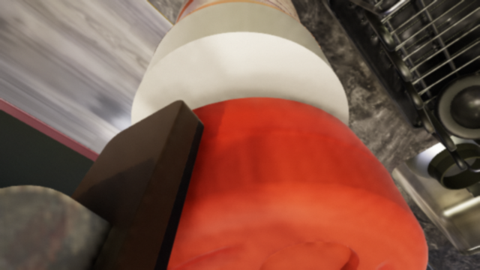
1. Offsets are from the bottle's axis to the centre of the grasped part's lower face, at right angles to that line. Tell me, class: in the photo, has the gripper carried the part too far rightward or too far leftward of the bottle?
It has carried it too far rightward.
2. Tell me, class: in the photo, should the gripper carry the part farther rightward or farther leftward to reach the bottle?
It should carry it farther leftward.
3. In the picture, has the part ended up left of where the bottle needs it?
No
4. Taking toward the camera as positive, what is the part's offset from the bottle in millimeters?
-15.8 mm
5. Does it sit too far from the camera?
Yes.
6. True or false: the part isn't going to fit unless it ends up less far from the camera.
True
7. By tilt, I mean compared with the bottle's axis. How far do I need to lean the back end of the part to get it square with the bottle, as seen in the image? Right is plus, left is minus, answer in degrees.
-4°
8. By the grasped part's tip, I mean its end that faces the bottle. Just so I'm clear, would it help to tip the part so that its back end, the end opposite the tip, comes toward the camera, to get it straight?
No
